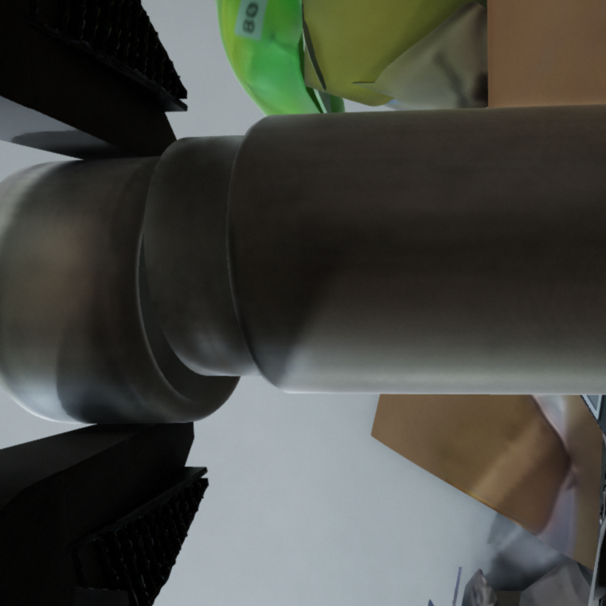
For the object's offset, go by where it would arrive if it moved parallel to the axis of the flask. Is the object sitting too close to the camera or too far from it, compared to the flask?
Too far
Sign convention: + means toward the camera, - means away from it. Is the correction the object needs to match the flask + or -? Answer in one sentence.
The correction is +.
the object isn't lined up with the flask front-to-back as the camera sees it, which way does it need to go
forward, toward the camera
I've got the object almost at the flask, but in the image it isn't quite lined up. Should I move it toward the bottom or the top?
top
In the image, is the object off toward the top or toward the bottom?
Bottom
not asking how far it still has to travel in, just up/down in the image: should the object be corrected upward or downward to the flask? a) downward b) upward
b
